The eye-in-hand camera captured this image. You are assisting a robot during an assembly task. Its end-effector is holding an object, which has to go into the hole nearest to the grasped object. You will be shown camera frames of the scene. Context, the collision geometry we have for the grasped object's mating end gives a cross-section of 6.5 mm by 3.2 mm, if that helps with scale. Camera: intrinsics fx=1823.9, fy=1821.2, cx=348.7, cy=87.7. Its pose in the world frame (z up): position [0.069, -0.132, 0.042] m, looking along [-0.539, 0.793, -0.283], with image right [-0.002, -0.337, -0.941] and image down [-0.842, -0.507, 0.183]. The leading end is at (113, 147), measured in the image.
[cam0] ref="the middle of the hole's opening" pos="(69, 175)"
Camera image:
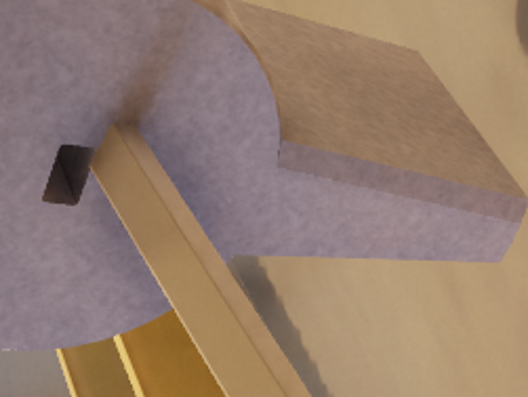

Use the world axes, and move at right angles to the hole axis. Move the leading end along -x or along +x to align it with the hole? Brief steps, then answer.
Move right ≈ -5.3 mm, along [0.24, 0.00, -0.97]
Move to the far side ≈ 1.4 mm, along [-0.97, 0.00, -0.24]
x: -5.3 × 0.24 + 1.4 × -0.97 = -2.6 mm
=> -x
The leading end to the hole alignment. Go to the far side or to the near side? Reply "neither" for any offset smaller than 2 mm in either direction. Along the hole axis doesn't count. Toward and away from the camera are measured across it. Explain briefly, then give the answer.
Leading end at (113, 147), hole at (69, 175)
Gap along the axis ≈ 0.5 mm
Pushed straight in, it lands at (112, 145)
Its miss has a component of 11.0 px to the near side
Scale that way ≈ 7.73 px/mm
Offset = 11.0 / 7.73 = 1.4 mm
=> neither
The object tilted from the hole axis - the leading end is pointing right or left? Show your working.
Leading end at (113, 147)
30 mm back along its center line: (224, 316)
If it were straight, that would be at (190, 321)
The difference has a component of 33.5 px right
At about 10.94 px/mm, that's 33.5 / 10.94 = 3.1 mm
Its rear end leans asin(3.1 / 30) = 6° that way, so its leading end points left
=> Left
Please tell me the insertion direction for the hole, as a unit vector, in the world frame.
[0.00, 1.00, 0.00]
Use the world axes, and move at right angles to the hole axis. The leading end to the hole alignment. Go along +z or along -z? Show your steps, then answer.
Move right ≈ -5.3 mm, along [0.24, 0.00, -0.97]
Move to the far side ≈ 1.4 mm, along [-0.97, 0.00, -0.24]
z: -5.3 × -0.97 + 1.4 × -0.24 = 4.8 mm
=> +z
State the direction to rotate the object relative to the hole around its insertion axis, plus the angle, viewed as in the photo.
counterclockwise, 10°
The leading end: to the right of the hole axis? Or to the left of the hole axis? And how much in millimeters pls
Right, 5.3 mm
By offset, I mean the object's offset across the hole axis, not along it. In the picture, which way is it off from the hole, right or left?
right
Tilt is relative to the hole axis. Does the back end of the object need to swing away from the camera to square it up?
No
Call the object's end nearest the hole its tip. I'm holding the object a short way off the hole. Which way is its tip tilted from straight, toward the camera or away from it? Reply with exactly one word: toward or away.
toward
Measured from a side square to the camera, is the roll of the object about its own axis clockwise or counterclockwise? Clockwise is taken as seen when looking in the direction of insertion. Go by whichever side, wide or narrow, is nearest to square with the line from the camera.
Counterclockwise
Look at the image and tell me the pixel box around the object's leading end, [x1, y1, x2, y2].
[87, 120, 138, 174]
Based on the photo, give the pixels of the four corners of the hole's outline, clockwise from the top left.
(60, 143), (97, 148), (77, 206), (40, 201)
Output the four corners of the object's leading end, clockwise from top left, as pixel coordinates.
(113, 120), (138, 127), (113, 174), (87, 167)
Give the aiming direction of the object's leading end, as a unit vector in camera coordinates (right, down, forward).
[-0.44, -0.50, 0.75]
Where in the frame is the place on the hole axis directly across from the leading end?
(70, 177)
